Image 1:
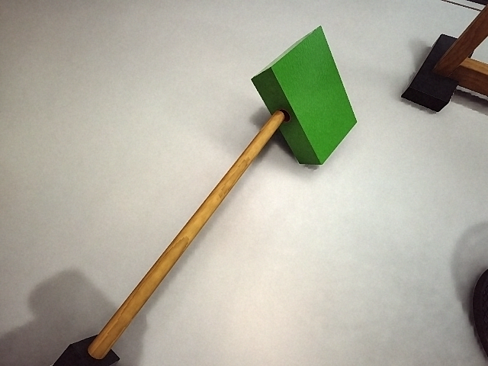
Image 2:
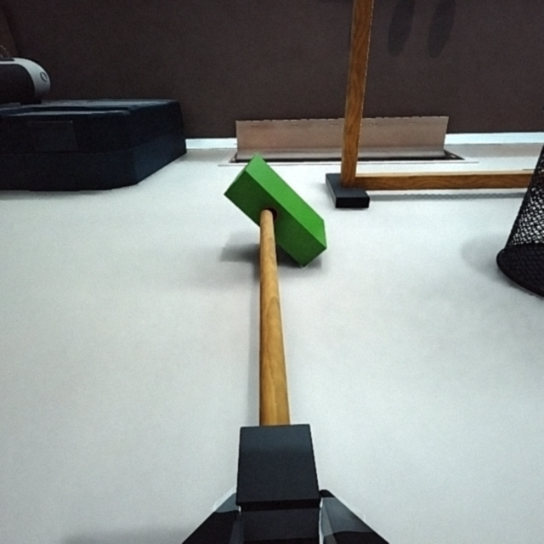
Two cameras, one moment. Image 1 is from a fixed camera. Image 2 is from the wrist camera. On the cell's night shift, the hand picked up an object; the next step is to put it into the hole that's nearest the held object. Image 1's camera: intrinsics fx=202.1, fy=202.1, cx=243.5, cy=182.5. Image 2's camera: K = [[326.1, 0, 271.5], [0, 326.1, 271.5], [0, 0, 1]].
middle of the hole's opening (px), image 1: (284, 115)
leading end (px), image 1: (280, 114)
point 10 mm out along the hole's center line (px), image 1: (275, 124)
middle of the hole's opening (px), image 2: (270, 214)
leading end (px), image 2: (266, 214)
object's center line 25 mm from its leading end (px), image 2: (266, 230)
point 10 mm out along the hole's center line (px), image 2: (268, 220)
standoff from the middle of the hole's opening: 0.7 mm
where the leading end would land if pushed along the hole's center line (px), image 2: (266, 214)
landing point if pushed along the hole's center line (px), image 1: (281, 113)
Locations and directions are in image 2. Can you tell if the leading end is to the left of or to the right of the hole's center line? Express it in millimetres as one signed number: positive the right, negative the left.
-2.4
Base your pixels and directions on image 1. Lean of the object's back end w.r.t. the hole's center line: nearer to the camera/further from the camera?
nearer
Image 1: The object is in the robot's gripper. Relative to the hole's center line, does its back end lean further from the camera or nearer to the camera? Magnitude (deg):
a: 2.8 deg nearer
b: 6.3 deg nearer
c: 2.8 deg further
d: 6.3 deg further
a
